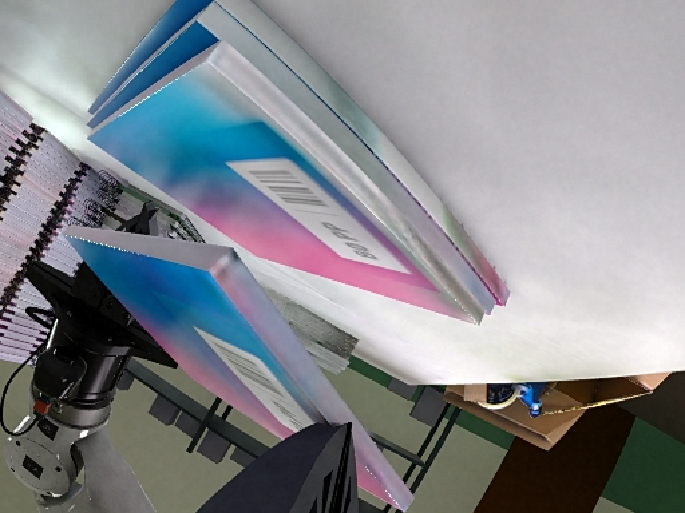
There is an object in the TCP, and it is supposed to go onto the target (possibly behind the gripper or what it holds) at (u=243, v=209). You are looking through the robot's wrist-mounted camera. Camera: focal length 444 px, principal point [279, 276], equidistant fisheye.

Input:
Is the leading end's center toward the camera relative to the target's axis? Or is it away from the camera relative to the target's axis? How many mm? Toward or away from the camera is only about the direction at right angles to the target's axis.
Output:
Can't tell exactly from this view: probably between 4 mm toward and 9 mm away. I'd look again from closer, or from another side.
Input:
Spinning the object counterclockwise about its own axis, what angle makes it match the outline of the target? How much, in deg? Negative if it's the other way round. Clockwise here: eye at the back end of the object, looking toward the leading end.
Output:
1
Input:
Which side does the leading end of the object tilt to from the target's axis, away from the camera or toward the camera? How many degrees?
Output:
14 degrees away
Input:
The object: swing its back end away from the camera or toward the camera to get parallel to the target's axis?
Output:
away
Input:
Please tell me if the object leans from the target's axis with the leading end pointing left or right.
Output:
right
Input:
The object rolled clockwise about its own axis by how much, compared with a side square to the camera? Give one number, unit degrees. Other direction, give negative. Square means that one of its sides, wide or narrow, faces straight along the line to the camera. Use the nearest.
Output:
31
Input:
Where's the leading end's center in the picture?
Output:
[206, 342]
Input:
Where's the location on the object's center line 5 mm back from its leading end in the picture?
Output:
[199, 349]
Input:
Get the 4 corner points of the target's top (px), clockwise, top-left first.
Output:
[85, 138], [205, 59], [480, 326], [255, 256]
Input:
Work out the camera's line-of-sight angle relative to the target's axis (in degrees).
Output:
78
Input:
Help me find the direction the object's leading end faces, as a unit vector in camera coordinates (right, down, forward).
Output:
[0.63, -0.68, 0.37]
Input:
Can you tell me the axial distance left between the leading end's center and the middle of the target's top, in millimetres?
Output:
65
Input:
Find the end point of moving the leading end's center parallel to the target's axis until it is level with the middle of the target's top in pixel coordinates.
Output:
[273, 227]
